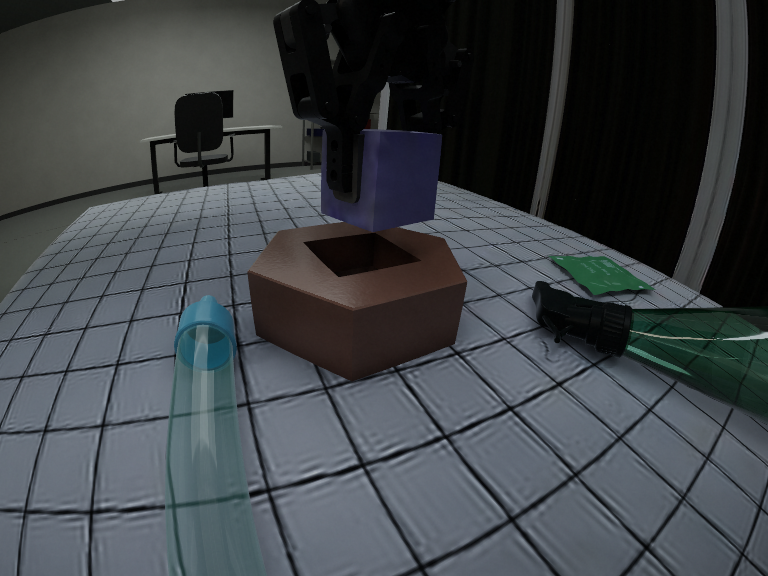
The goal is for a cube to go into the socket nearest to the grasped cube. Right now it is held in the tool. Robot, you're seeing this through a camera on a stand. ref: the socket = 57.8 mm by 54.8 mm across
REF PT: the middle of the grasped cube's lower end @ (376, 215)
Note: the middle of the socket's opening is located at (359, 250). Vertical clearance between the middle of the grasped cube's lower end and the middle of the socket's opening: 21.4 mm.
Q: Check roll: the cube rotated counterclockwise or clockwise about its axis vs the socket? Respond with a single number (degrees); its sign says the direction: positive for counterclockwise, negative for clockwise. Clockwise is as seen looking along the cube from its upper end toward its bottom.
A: 10.1

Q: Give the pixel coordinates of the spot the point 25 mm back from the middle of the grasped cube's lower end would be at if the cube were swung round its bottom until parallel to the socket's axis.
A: (378, 175)

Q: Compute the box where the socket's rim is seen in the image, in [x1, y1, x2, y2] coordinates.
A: [302, 231, 422, 277]

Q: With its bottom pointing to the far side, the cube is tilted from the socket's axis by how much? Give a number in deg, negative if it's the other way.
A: -1.5

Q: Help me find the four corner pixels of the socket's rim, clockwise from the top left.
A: (302, 242), (374, 231), (422, 261), (338, 277)

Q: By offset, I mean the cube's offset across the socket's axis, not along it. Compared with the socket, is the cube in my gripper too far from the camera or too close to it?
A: It's too far from the camera.

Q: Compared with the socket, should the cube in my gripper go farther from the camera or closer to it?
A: It should go closer to the camera.

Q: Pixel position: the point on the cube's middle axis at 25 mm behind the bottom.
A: (377, 175)
